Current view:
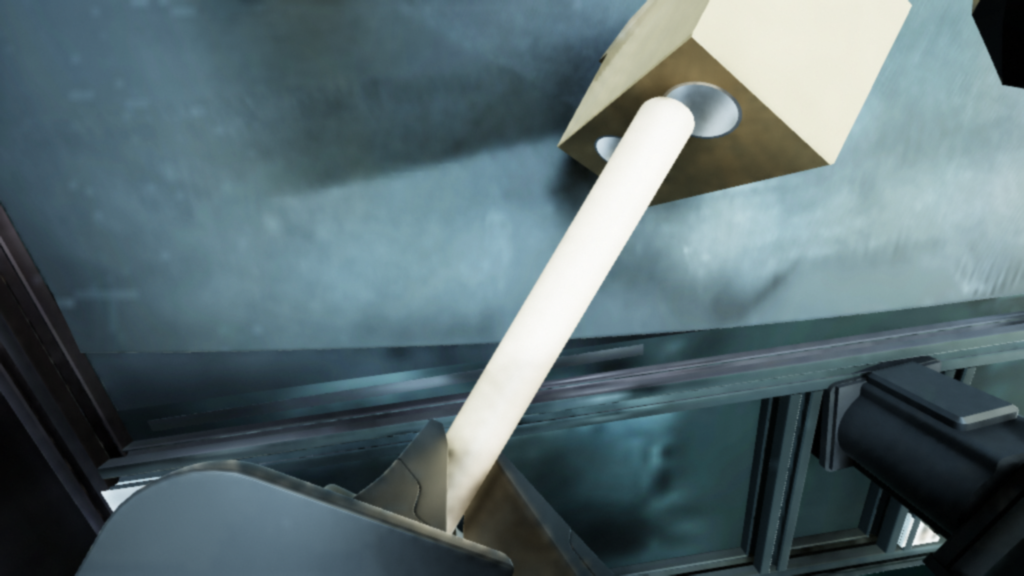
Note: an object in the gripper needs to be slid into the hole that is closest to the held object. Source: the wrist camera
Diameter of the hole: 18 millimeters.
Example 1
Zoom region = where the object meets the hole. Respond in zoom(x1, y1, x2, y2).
zoom(520, 50, 760, 290)
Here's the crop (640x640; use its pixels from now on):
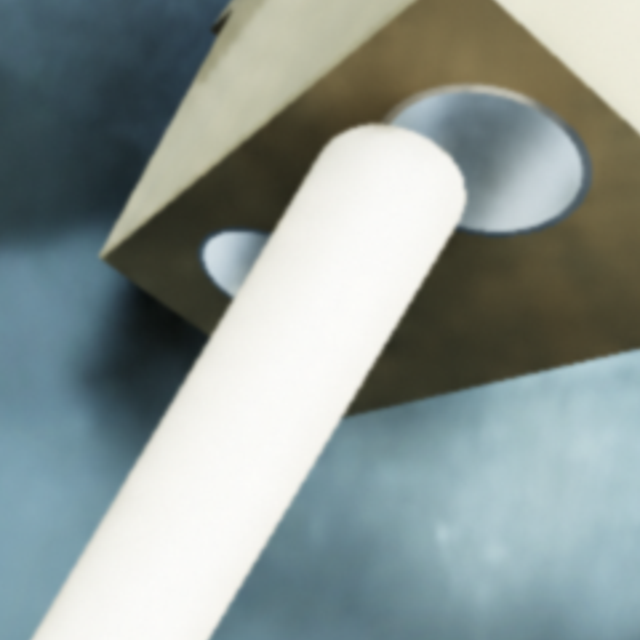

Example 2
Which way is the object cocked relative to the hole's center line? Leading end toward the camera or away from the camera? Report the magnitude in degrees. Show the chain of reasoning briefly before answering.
If it were straight, the object would be seen about 54° from end-on
It's seen about 58° from end-on
Its back end leans 58 - 54 = 4° away from the camera, so its leading end points toward the camera
Answer: Toward, 4°

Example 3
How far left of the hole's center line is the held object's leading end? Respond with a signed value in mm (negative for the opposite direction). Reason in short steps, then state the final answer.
Leading end at (399, 166), hole at (476, 166)
Gap along the axis ≈ 1.5 mm
Pushed straight in, it lands at (406, 153)
Its miss has a component of 68.9 px left
Scale that way ≈ 10.75 px/mm
Offset = 68.9 / 10.75 = 6.4 mm
Answer: 6.4

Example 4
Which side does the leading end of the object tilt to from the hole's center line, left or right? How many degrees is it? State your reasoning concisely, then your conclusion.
Leading end at (399, 166)
50 mm back along its center line: (142, 613)
If it were straight, that would be at (161, 618)
The difference has a component of 20.9 px left
At about 10.48 px/mm, that's 20.9 / 10.48 = 2.0 mm
Its back end leans asin(2.0 / 50) = 2° that way, so its leading end points right
Answer: Right, 2°

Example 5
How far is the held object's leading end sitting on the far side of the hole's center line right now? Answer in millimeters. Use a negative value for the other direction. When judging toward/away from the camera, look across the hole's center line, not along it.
1.6

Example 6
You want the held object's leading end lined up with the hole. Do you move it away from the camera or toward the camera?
Toward
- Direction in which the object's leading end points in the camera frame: [0.50, -0.87, -0.02]
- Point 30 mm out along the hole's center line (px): (332, 443)
